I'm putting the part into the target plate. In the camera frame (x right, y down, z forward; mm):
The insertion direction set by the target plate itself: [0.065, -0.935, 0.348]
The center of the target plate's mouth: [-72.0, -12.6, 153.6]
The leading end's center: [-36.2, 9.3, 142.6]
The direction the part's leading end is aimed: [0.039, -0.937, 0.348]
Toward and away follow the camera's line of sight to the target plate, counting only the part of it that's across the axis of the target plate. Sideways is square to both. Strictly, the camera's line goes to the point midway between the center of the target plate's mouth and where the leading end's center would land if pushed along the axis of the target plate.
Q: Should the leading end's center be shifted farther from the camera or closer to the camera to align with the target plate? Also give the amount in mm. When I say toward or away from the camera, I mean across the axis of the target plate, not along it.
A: 16.7 mm farther

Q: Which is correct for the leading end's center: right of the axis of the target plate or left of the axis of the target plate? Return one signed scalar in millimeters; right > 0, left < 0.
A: 33.4

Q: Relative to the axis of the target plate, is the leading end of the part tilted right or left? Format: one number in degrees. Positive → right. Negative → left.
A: -1
